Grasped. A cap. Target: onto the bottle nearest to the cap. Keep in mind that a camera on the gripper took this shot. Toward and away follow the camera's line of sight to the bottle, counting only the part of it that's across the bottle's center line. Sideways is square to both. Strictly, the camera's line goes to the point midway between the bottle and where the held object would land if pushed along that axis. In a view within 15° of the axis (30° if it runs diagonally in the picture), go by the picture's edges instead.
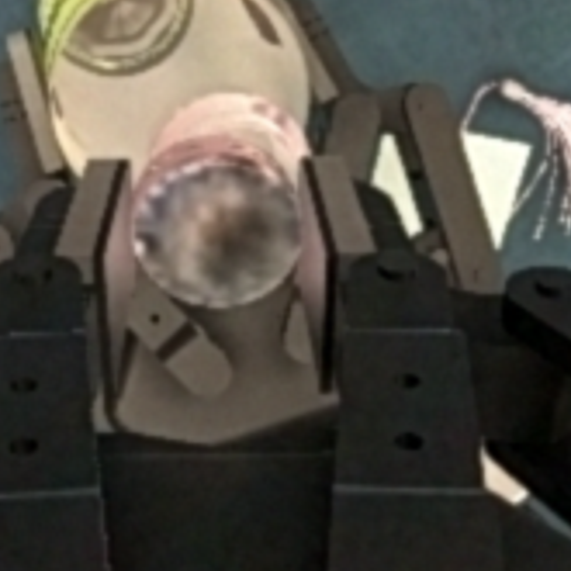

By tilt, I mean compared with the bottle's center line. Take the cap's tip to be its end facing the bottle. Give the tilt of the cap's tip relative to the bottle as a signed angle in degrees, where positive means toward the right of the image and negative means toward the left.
+10°
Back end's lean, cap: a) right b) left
b
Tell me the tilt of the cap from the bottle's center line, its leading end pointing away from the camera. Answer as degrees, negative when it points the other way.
-2
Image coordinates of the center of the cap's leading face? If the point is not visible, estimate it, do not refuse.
[214, 213]
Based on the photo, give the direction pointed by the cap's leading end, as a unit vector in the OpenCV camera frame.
[-0.04, -0.27, 0.96]
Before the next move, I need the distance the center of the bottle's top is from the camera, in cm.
17.5 cm
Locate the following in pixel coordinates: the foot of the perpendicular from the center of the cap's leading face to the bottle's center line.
[252, 210]
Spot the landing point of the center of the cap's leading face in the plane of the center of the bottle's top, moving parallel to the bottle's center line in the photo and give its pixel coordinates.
[204, 189]
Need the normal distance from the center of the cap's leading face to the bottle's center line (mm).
6.3
